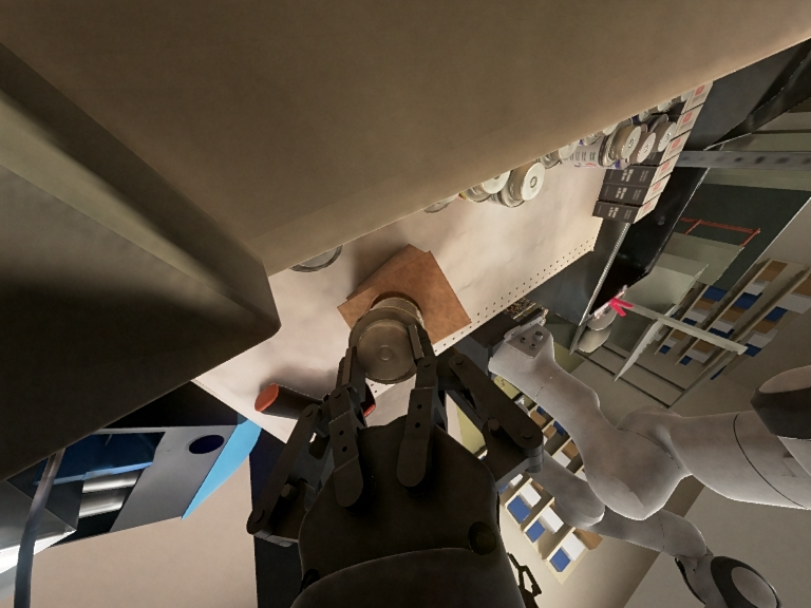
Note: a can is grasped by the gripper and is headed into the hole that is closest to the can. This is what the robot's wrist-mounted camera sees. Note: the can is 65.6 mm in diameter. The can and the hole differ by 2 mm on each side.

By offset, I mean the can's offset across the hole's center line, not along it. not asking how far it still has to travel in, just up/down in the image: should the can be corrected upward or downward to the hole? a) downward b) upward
b

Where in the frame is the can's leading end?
(395, 325)

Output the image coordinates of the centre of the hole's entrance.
(393, 320)

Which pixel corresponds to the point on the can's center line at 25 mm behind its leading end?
(393, 330)

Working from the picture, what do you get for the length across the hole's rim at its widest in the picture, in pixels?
60

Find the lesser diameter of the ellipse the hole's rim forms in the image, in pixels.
58

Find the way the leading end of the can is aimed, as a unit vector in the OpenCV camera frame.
[0.04, -0.13, 0.99]

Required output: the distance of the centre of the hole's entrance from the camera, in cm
27.9 cm

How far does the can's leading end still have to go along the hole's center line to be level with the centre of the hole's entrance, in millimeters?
Unclear when looking along the axis: roughly 0 to 12 mm. A side view would settle it.

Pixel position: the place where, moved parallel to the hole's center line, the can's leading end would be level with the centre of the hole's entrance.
(395, 324)
